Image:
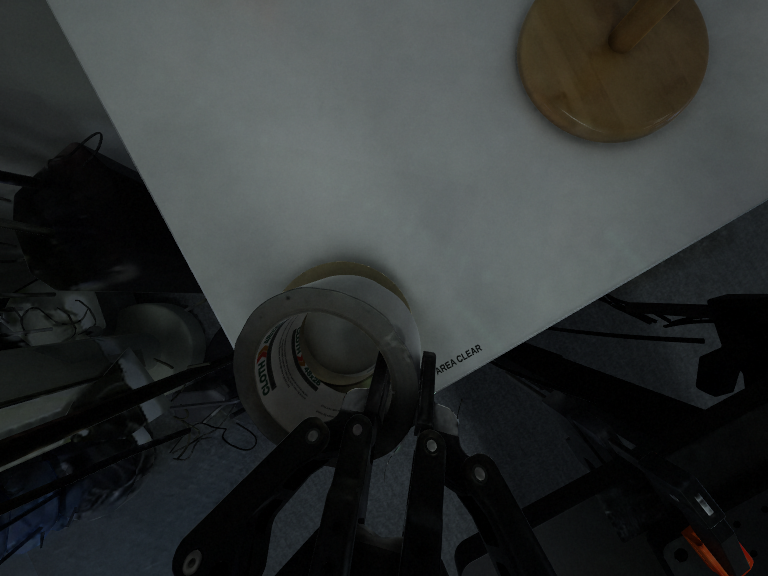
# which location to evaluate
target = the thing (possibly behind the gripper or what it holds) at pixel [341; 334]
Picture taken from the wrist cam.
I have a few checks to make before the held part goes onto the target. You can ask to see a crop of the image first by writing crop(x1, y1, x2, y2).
crop(230, 190, 490, 450)
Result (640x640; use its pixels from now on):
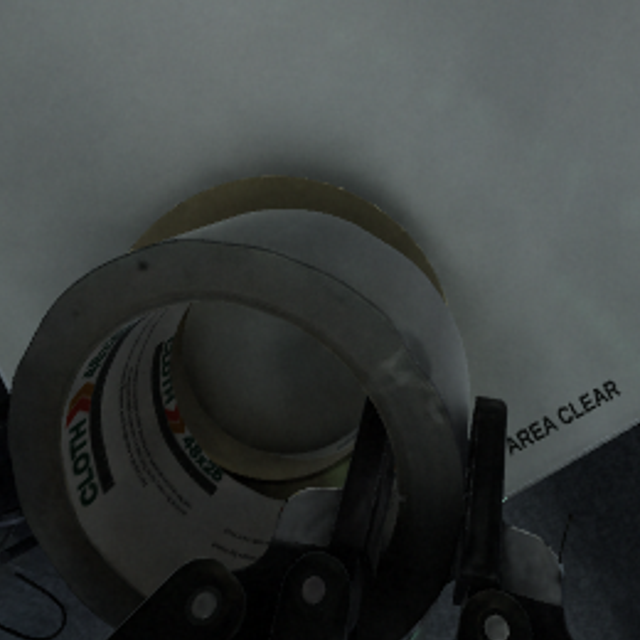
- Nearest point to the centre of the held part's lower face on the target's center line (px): (263, 364)
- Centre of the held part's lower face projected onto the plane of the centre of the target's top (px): (300, 372)
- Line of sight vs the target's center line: 13 deg
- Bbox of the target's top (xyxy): [92, 175, 455, 542]
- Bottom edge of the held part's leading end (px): (302, 539)

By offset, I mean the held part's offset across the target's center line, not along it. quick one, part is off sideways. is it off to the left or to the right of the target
to the right

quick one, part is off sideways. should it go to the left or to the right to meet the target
to the left
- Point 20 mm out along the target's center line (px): (261, 366)
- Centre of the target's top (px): (274, 356)

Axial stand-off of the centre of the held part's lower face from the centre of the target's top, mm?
Can't tell exactly from nearly end-on: about 2 to 23 mm. A side view would help.
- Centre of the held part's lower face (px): (292, 382)

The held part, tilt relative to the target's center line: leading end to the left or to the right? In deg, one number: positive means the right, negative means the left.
9

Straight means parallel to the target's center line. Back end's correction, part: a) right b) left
a

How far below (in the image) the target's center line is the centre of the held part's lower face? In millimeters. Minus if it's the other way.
5.0

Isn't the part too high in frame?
No

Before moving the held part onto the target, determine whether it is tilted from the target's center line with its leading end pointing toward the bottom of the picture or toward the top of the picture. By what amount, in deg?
12 deg up

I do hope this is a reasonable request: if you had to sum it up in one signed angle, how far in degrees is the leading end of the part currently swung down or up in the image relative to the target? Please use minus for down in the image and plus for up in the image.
+12°
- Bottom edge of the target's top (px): (272, 543)
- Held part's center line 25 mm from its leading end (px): (262, 422)
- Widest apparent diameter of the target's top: 368 px
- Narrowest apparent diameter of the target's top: 361 px
